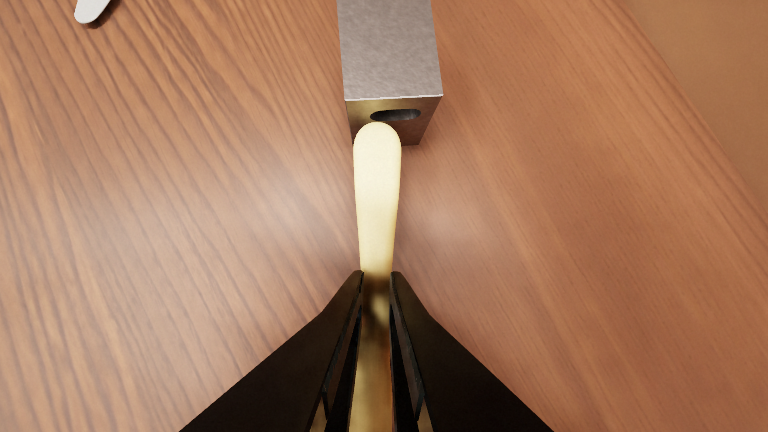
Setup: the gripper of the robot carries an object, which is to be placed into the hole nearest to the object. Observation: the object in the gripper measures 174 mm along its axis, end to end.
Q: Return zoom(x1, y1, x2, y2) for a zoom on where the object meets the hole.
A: zoom(240, 40, 500, 300)
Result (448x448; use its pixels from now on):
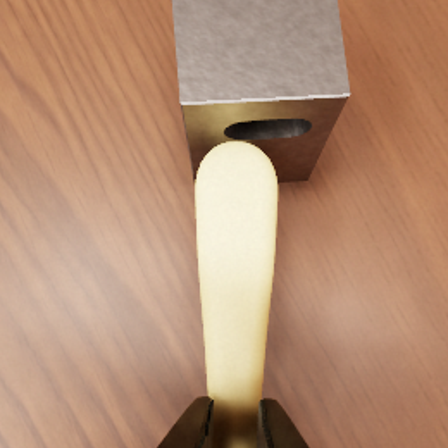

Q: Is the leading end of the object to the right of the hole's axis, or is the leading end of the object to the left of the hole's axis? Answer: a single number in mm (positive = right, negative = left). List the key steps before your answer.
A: Leading end at x=236, y=143, hole at x=268, y=129
Gap along the axis ≈ 0.2 mm
Pushed straight in, it lands at x=236, y=142
Its miss has a component of 32.6 px left
Scale that way ≈ 3.71 px/mm
Offset = 32.6 / 3.71 = 8.8 mm
So: -8.8

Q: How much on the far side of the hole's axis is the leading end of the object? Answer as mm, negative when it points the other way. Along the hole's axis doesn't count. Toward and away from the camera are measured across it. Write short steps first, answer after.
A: Leading end at x=236, y=143, hole at x=268, y=129
Gap along the axis ≈ 0.2 mm
Pushed straight in, it lands at x=236, y=142
Its miss has a component of 9.3 px to the far side
Scale that way ≈ 1.96 px/mm
Offset = 9.3 / 1.96 = 4.7 mm
So: 4.7

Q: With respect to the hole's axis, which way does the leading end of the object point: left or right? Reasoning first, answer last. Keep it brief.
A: Leading end at x=236, y=143
50 mm back along its center line: x=236, y=324
If it were straight, that would be at x=254, y=323
The difference has a component of 17.9 px left
At about 3.82 px/mm, that's 17.9 / 3.82 = 4.7 mm
Its back end leans asin(4.7 / 50) = 5° that way, so its leading end points right
So: Right

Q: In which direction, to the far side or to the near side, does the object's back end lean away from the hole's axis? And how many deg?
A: Near side, 1 degree

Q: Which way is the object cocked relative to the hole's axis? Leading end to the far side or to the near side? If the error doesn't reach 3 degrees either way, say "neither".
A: neither
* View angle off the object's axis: 61 degrees
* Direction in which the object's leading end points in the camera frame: [0.00, -0.99, 0.12]
